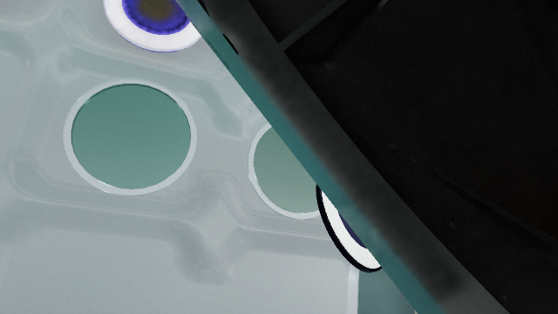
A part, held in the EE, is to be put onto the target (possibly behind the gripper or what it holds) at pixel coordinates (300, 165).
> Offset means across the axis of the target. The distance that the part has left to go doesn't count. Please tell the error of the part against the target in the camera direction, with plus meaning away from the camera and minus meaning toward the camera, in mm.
+6.5 mm
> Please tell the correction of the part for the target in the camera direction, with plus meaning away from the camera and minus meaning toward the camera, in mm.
-6.5 mm
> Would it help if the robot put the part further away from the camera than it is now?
No
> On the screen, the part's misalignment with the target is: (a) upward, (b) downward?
(b) downward
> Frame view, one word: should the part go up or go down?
up
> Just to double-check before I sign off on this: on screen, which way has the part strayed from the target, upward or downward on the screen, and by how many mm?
Downward, 27.3 mm
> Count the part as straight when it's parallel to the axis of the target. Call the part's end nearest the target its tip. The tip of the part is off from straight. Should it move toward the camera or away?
away
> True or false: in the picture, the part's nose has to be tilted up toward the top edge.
True
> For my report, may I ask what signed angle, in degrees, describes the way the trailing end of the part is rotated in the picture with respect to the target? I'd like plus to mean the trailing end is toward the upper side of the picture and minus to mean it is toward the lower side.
+9°
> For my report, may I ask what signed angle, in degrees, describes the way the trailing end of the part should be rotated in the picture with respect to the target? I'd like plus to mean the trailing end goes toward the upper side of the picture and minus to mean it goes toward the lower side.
-9°
